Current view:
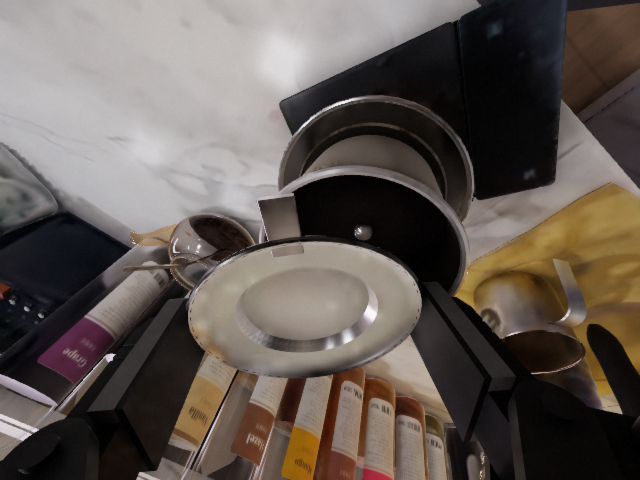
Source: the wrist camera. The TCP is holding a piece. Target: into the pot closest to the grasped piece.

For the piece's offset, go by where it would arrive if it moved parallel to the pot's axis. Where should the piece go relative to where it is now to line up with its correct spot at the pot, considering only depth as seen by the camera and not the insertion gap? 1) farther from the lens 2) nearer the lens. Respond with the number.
2
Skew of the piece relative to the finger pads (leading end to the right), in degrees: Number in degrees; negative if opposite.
0
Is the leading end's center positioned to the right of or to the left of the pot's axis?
Left
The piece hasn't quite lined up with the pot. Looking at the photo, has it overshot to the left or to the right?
It has overshot to the left.
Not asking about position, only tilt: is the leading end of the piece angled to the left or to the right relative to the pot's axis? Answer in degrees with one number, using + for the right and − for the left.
-18
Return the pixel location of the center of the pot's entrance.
(354, 265)
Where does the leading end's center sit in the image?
(306, 302)
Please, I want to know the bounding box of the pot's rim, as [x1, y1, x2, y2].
[264, 175, 462, 325]
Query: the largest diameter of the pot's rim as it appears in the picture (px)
199
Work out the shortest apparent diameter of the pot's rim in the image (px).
147
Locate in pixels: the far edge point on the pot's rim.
(336, 319)
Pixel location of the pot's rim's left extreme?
(263, 240)
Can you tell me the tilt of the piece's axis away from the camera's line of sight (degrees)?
53
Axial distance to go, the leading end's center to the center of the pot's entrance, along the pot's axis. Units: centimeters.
1.55 cm
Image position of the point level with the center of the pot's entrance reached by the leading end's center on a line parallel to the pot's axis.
(317, 271)
